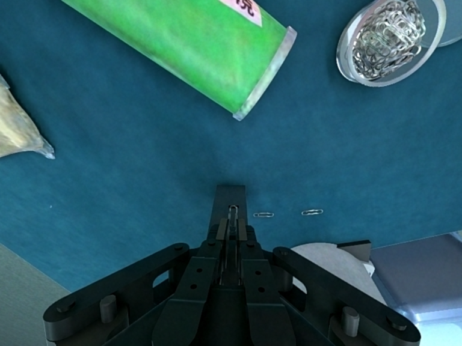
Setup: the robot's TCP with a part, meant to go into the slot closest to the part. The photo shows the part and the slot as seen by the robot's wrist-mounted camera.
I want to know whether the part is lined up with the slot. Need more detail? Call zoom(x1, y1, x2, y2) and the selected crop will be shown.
zoom(180, 170, 280, 270)
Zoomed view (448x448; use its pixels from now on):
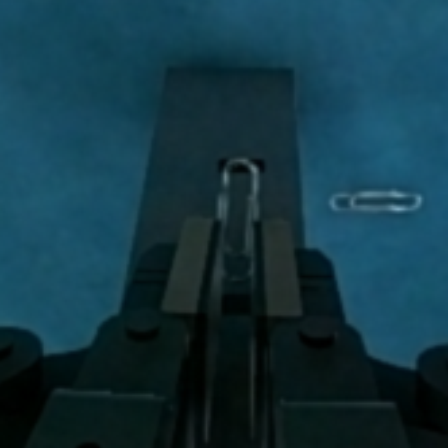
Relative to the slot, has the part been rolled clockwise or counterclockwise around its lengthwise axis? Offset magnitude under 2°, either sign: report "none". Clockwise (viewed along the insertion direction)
clockwise
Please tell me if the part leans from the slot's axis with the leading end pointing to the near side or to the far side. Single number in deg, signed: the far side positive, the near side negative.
-6
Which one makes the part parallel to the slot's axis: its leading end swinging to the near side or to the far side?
far side
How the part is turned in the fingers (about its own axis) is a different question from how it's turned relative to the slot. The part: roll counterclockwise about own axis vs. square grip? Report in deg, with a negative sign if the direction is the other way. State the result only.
-6
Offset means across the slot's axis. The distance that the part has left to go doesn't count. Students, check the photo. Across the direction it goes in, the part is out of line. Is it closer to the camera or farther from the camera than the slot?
Farther
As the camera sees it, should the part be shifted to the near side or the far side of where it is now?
the near side
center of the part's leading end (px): (236, 282)
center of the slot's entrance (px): (236, 304)
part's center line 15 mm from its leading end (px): (237, 218)
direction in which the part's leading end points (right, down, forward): [-0.01, 0.92, 0.39]
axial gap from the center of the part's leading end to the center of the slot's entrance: 0.4 cm
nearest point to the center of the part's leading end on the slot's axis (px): (236, 289)
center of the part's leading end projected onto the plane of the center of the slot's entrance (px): (236, 297)
